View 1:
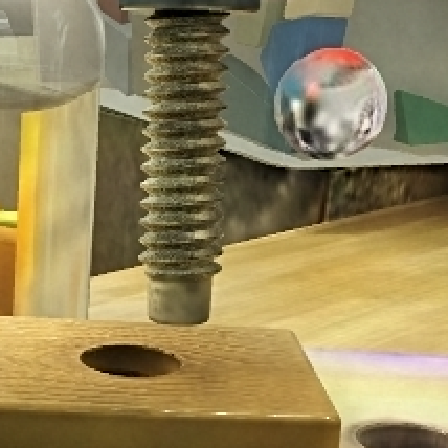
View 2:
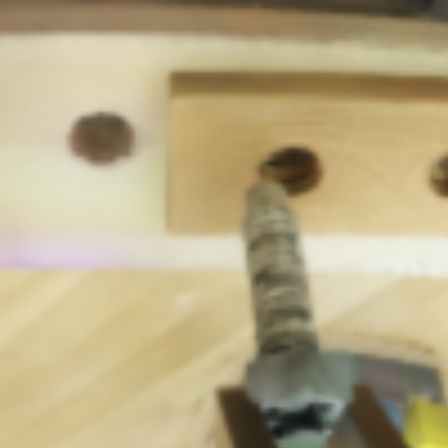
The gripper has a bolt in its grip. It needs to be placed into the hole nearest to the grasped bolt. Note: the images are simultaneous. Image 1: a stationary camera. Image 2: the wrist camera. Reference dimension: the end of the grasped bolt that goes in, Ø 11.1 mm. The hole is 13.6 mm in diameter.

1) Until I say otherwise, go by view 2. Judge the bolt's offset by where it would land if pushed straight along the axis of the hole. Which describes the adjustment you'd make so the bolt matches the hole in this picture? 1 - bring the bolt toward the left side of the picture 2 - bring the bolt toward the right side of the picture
2
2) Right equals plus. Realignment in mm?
6.0 mm
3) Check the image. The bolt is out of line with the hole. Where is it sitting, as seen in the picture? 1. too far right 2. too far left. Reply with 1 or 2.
2
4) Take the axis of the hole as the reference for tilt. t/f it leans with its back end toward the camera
false
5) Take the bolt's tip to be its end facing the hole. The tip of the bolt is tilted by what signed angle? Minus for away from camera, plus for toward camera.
+5°
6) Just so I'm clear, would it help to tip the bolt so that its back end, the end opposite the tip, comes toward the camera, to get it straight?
Yes
